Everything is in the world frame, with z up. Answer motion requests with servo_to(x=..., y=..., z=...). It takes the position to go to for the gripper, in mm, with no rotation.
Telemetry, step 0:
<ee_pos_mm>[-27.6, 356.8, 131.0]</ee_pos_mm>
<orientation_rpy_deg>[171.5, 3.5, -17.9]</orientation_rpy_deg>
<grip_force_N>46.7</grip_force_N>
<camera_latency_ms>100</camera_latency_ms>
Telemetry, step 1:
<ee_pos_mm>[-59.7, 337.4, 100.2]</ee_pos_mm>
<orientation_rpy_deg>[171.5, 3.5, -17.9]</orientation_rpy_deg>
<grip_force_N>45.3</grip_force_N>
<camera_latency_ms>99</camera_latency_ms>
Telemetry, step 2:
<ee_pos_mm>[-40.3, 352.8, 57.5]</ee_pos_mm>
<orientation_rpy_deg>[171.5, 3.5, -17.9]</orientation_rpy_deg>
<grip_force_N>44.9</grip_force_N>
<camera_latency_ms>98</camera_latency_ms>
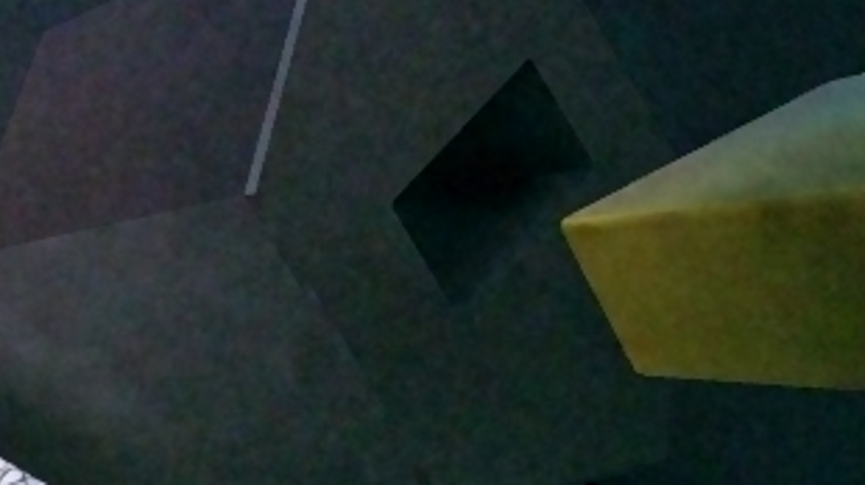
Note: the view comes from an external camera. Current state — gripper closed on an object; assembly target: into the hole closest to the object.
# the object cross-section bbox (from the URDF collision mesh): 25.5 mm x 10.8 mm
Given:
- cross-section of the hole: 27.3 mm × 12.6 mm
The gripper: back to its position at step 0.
servo_to(x=-27.6, y=356.8, z=131.0)

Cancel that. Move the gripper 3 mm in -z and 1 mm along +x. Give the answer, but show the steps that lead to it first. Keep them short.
Now at [-40.3, 352.8, 57.5]
Move by [1.0, 0.0, -3.0]
x: -40.3 + 1.0 = -39.3
y: 352.8 + 0.0 = 352.8
z: 57.5 - 3.0 = 54.5
Answer: servo_to(x=-39.3, y=352.8, z=54.5)
